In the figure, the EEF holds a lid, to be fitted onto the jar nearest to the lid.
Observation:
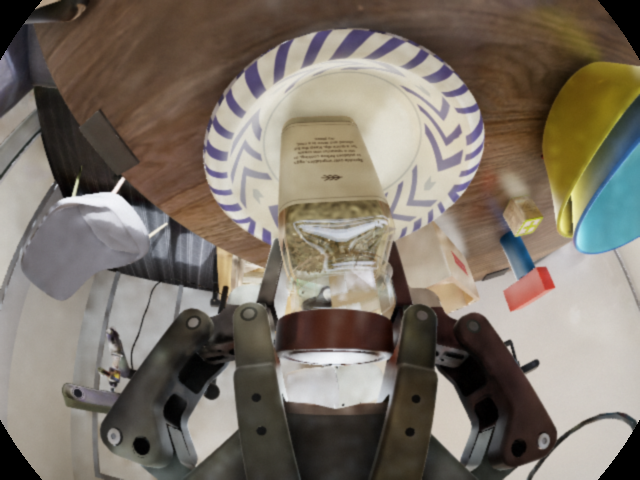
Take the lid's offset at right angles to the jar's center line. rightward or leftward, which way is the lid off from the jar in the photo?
leftward

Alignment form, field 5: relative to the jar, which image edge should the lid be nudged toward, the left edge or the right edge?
Right edge

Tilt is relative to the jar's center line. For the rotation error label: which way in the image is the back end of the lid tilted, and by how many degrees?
Left, 7°

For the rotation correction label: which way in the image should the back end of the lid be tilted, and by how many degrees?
Right, 7°

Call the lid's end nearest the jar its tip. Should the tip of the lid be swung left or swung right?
It should be swung left.

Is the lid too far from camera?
Yes
